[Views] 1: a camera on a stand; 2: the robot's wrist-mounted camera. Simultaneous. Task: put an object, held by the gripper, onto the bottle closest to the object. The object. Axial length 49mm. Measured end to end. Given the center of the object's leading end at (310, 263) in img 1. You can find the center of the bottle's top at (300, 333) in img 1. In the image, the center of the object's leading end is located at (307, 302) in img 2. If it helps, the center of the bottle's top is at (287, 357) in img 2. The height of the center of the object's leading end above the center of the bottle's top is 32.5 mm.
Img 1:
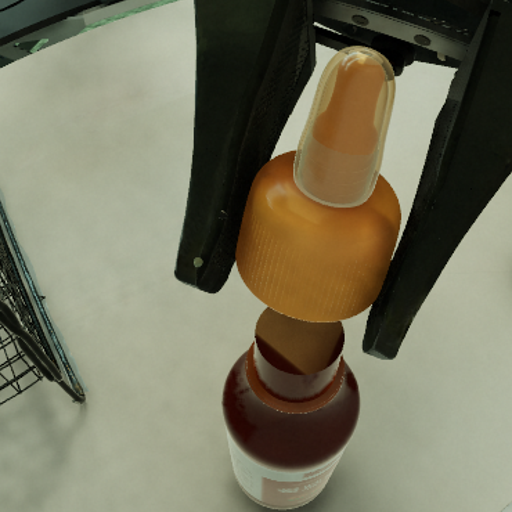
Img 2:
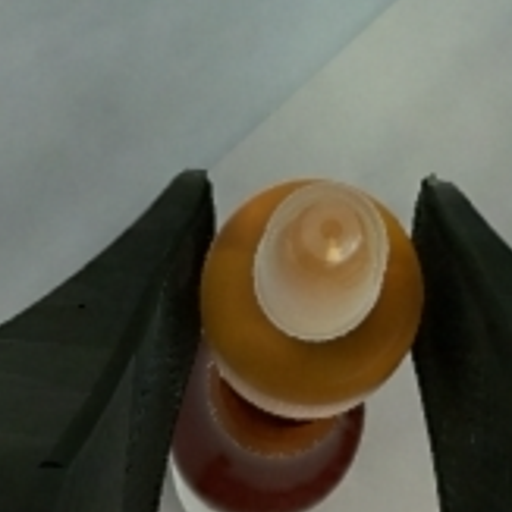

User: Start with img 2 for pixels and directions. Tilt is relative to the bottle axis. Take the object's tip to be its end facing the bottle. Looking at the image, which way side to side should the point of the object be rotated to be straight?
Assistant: Left

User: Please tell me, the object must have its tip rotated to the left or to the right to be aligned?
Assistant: To the left.

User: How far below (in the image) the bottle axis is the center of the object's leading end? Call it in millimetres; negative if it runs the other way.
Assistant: -0.1

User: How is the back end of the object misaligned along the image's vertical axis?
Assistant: Tilted down

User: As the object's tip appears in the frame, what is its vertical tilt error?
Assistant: Tip tilted up
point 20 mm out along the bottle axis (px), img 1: (306, 293)
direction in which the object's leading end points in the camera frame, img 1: [-0.11, 0.52, 0.85]
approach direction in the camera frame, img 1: [0.01, 0.42, 0.91]
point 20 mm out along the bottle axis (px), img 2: (298, 327)
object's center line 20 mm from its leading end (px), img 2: (313, 274)
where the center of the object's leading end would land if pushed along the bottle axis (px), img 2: (287, 357)
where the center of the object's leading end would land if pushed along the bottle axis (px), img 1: (300, 334)

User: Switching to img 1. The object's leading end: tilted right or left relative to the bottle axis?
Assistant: left
